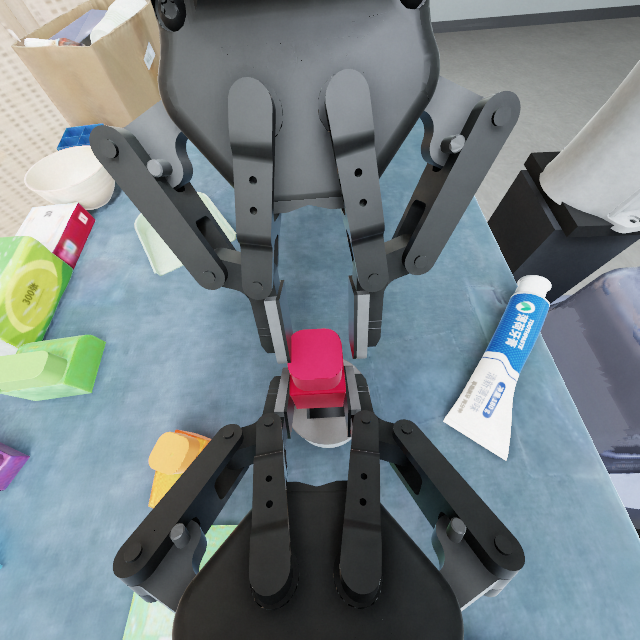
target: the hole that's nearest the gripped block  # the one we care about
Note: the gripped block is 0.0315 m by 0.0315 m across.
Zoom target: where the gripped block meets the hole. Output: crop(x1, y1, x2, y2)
crop(280, 320, 390, 430)
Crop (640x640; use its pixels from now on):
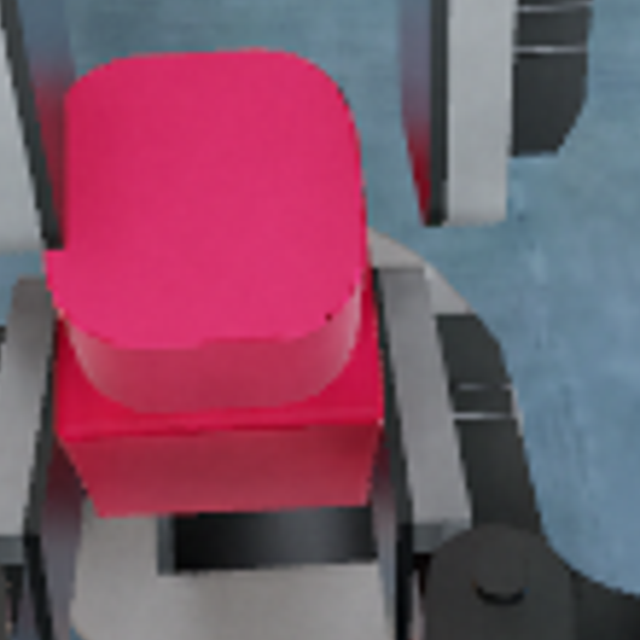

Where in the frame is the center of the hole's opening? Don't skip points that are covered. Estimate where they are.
(269, 445)

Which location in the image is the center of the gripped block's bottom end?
(227, 377)

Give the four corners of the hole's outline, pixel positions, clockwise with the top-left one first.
(150, 338), (374, 323), (398, 560), (156, 575)

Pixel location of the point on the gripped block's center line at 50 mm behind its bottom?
(206, 222)

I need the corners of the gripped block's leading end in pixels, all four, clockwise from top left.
(96, 260), (347, 246), (369, 504), (97, 520)

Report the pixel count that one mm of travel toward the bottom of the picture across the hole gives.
6.9

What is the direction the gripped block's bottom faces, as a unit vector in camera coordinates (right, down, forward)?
[0.04, 0.50, 0.87]

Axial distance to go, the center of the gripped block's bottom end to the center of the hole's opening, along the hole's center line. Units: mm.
Unclear when looking along the axis: probably 37 to 62 mm. A side view would settle it.

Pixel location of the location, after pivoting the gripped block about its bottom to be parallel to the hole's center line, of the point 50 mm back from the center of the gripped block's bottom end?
(201, 238)

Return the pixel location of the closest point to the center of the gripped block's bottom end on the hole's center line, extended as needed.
(260, 358)

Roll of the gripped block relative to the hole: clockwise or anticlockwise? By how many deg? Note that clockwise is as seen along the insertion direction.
Clockwise, 0.3°

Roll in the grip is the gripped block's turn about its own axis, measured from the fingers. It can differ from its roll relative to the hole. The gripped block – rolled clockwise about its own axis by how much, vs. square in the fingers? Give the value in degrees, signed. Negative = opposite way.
-1.5

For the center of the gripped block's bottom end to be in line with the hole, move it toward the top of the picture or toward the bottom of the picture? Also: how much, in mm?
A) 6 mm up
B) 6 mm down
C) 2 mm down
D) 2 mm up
D

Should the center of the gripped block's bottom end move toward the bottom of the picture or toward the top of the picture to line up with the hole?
Up

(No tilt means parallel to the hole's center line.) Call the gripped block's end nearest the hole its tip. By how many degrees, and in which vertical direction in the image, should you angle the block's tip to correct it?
1.8° up
